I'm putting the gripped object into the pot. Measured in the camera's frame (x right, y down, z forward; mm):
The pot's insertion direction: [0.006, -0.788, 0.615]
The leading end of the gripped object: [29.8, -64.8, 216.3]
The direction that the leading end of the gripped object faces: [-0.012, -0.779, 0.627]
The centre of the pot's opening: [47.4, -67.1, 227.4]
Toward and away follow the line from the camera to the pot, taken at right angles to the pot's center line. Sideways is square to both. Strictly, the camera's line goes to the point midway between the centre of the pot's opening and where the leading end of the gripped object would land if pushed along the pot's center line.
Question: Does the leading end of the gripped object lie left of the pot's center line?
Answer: Yes
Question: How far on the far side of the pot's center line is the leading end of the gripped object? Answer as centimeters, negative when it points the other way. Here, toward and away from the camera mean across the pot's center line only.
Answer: -1.17
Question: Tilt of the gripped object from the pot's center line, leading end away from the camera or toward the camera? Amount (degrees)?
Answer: Away, 1°
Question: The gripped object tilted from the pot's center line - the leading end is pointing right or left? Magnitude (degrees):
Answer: Left, 1°
